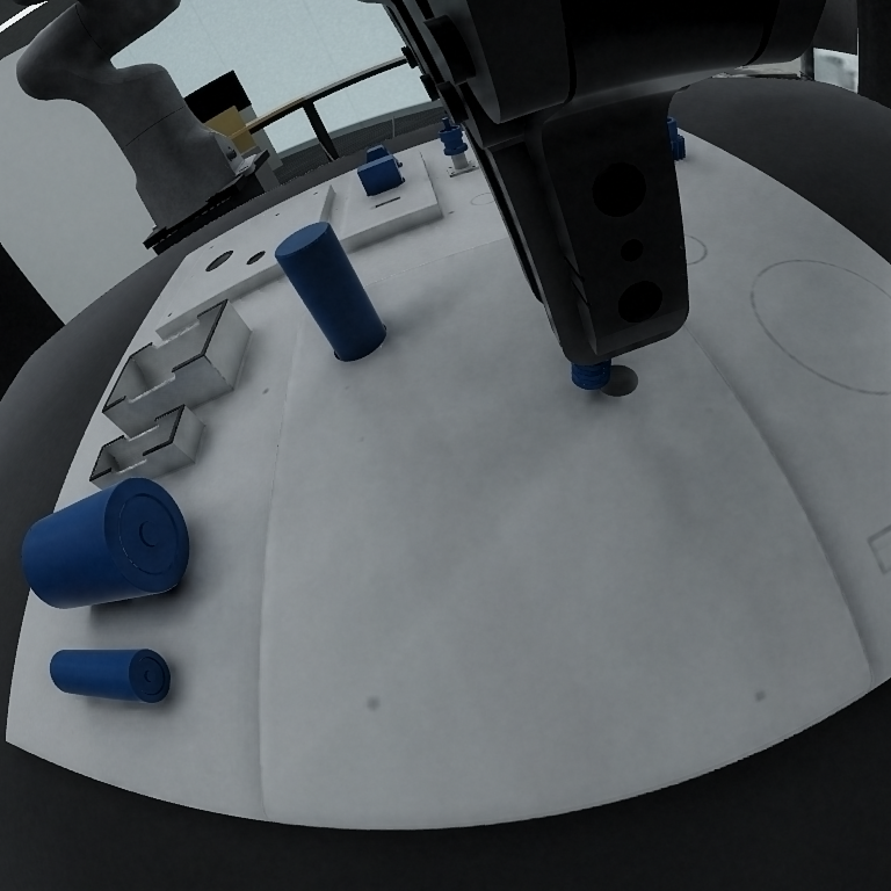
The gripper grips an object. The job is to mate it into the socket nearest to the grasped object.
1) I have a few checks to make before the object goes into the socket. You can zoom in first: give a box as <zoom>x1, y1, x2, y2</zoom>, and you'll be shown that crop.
<zoom>510, 310, 650, 450</zoom>
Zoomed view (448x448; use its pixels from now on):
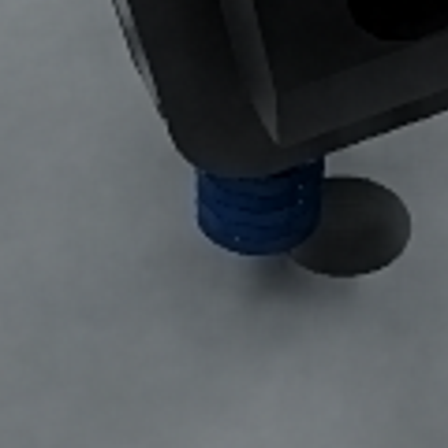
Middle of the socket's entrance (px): (343, 223)
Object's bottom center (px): (258, 212)
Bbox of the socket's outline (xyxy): [276, 175, 409, 274]
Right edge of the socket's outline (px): (410, 221)
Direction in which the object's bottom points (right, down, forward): [0.22, 0.59, 0.77]
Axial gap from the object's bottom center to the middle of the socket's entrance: 3.4 mm
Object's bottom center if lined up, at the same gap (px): (342, 187)
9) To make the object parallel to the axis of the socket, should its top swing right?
No
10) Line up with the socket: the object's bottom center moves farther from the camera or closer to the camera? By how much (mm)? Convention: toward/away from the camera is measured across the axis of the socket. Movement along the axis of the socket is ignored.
Farther, 1.9 mm
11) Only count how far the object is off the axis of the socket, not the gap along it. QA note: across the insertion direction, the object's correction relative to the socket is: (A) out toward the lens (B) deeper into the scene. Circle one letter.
B
